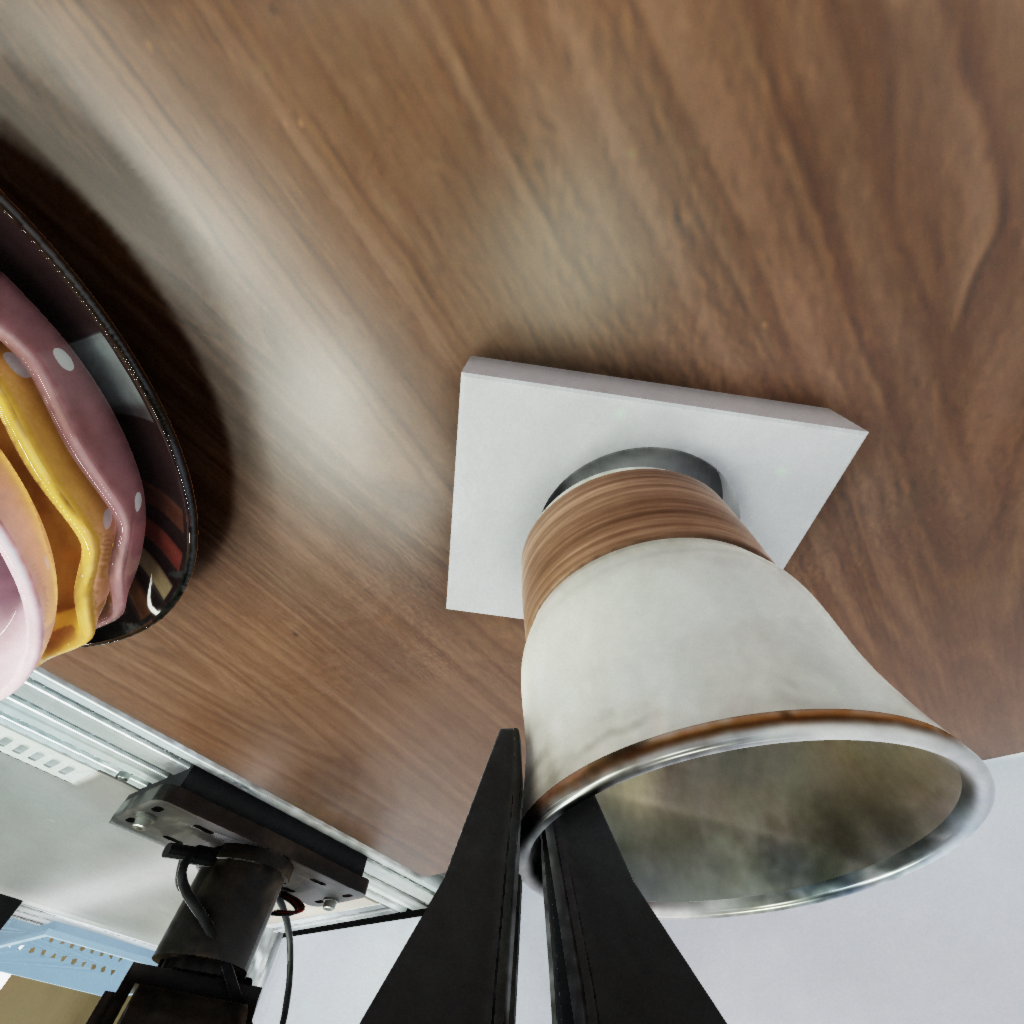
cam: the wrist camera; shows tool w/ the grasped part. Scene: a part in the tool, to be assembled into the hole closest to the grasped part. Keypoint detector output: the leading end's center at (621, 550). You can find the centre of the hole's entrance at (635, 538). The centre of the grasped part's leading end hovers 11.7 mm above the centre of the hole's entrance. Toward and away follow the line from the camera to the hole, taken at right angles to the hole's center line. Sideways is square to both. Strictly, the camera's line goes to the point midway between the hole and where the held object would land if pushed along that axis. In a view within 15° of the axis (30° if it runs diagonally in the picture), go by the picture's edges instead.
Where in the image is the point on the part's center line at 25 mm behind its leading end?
(642, 604)
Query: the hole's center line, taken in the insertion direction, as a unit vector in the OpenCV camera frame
[0.06, -0.54, 0.84]
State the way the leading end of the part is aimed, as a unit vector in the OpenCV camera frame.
[-0.03, -0.55, 0.83]
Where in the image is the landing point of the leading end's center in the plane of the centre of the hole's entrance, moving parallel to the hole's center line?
(616, 530)
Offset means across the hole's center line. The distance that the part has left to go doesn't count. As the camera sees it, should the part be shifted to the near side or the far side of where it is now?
the far side
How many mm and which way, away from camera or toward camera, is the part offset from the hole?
5.7 mm toward the camera.
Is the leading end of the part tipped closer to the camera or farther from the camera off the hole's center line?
Closer
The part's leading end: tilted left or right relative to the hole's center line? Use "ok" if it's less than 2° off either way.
Left
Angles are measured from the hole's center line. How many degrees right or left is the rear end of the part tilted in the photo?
4.0° right.
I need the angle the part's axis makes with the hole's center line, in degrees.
4.9
